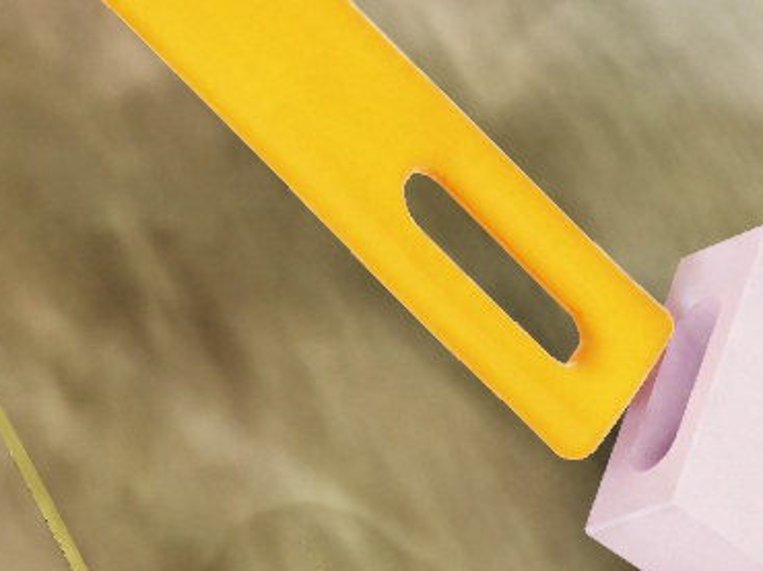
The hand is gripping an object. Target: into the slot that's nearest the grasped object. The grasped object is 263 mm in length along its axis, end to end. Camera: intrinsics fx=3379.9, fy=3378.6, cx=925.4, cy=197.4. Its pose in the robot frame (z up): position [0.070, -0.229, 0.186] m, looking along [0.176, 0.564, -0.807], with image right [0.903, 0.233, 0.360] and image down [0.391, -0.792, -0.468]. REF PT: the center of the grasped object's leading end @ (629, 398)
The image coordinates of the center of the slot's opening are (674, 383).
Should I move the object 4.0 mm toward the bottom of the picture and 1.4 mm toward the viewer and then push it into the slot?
Not yet. That move goes the wrong way. Swing the object's tail end 10° toward the bottom of the picture and 10° toward the viewer, pivoting on its leading end. Move the object 4.0 mm toward the top of the picture and 1.4 mm toward the viewer. Then push it straight in.

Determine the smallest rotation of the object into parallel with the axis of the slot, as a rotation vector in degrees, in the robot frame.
[5, 3, 13]

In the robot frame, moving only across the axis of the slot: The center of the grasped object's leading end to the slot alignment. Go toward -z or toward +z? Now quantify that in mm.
+z, 3.1 mm

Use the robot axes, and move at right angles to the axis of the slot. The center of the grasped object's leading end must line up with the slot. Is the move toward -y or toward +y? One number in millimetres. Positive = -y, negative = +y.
-2.5

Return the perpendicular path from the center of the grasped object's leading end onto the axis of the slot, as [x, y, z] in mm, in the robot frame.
[1.3, 2.5, 3.1]

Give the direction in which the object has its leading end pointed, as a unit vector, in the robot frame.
[0.91, -0.24, -0.33]

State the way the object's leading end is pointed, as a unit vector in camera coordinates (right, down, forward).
[0.65, 0.70, 0.29]

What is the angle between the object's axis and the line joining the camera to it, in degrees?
74°

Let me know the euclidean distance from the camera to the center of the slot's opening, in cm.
35.7 cm

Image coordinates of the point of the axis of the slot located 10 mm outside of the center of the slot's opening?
(604, 333)

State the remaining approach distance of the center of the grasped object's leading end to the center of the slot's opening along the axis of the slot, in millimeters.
2.7 mm

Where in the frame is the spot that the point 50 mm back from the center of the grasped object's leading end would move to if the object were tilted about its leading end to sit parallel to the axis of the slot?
(252, 136)

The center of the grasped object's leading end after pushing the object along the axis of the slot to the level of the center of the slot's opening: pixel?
(648, 410)
